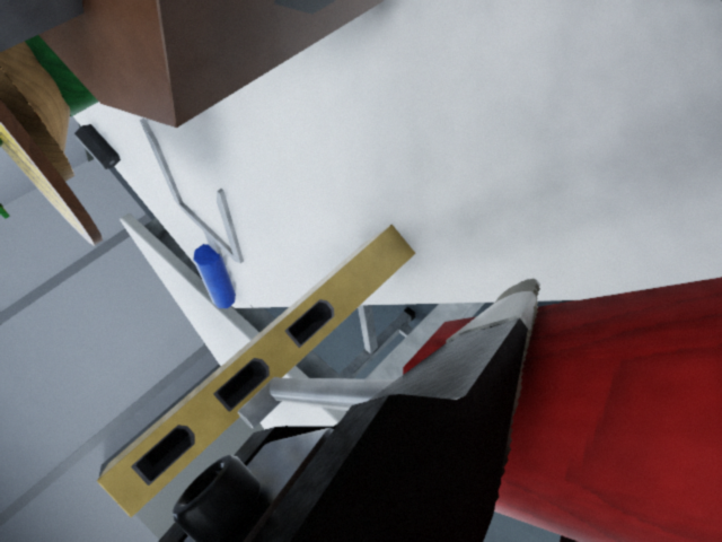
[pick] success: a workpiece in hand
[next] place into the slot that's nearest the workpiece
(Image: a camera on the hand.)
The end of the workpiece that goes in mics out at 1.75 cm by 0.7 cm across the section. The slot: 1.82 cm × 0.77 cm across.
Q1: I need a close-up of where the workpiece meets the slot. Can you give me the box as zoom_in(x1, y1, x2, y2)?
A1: zoom_in(190, 340, 340, 490)
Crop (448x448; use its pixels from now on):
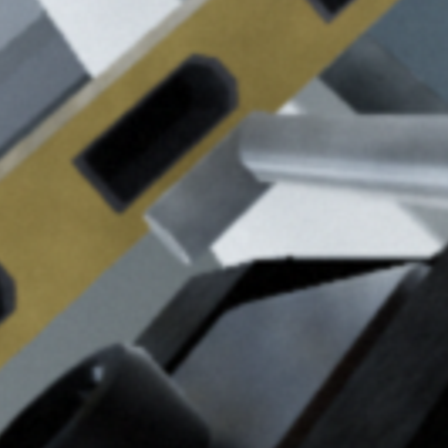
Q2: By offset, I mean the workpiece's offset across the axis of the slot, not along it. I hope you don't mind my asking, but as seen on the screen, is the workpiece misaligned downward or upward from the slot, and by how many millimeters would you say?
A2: Downward, 5 mm
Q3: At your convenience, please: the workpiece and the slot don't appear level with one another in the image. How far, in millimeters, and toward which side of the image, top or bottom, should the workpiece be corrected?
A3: Toward the top, 5 mm
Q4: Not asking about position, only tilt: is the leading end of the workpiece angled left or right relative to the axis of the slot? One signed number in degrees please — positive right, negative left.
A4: -5.3
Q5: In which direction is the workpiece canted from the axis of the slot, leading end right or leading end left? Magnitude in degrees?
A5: Left, 5.3 degrees
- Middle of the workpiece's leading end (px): (219, 179)
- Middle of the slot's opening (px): (162, 127)
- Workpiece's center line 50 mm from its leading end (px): (382, 207)
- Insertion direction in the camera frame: [-0.34, 0.18, 0.92]
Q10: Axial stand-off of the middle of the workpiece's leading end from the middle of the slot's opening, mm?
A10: Hard to tell from nearly end-on: roughly 14 to 34 mm. A side view would settle it.
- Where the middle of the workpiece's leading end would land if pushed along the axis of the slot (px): (191, 171)
